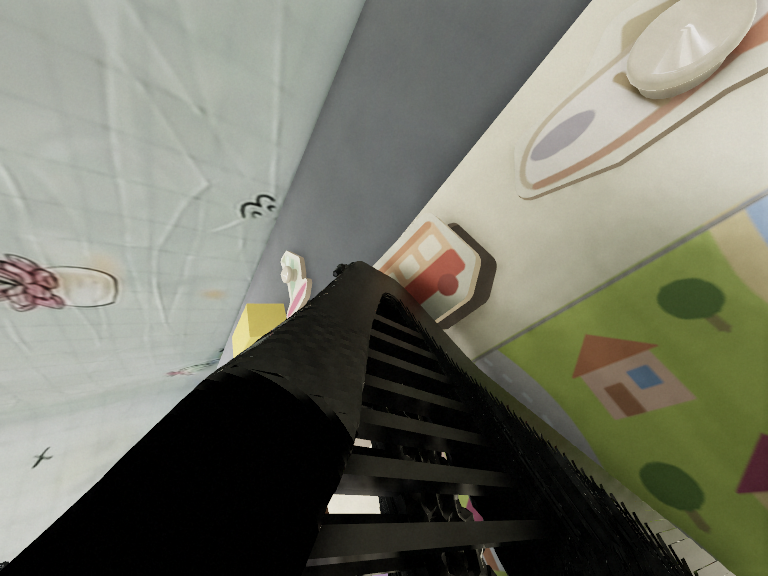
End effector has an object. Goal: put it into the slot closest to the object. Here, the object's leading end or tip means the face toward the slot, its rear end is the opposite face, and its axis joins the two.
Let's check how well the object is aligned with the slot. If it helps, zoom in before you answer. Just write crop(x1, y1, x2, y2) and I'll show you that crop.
crop(280, 180, 560, 460)
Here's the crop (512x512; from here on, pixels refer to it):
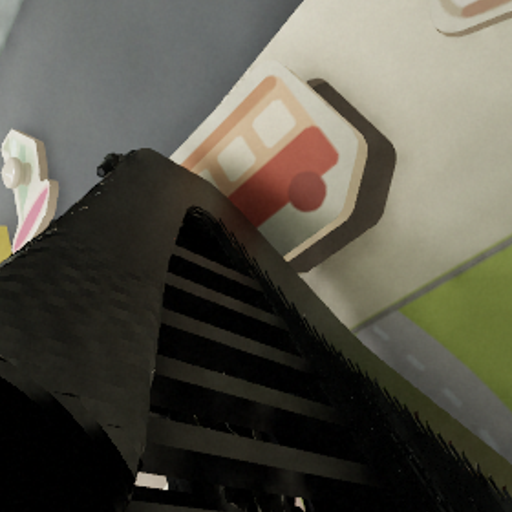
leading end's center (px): (201, 231)
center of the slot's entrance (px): (241, 232)
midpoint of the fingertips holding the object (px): (151, 197)
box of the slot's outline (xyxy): [147, 77, 394, 343]
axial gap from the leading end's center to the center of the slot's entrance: 10.5 mm
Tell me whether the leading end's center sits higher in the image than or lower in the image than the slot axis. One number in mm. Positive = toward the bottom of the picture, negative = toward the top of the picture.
-0.2
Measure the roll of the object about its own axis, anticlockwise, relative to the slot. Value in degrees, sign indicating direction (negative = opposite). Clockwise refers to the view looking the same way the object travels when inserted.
1
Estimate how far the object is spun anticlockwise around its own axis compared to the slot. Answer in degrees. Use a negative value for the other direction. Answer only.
1
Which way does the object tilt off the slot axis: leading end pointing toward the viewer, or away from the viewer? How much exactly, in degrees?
away, 8°
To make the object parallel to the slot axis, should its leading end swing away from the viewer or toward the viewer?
toward
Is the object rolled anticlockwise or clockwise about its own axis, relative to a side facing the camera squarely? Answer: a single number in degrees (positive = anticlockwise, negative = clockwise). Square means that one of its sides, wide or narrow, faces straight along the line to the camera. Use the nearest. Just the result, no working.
35
